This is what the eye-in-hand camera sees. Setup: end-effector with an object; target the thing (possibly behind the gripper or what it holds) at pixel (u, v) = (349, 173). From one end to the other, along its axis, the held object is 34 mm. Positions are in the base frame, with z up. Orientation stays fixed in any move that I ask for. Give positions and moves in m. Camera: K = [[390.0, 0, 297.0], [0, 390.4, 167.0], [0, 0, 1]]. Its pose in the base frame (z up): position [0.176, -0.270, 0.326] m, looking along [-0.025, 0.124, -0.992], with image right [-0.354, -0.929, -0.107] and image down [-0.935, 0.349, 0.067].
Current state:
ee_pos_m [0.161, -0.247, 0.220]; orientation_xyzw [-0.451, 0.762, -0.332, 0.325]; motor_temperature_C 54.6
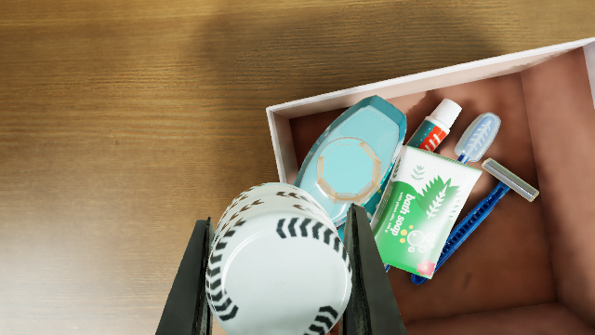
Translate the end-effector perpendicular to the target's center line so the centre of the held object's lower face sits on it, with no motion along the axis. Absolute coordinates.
[0.167, -0.274, 0.220]
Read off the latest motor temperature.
54.6 C
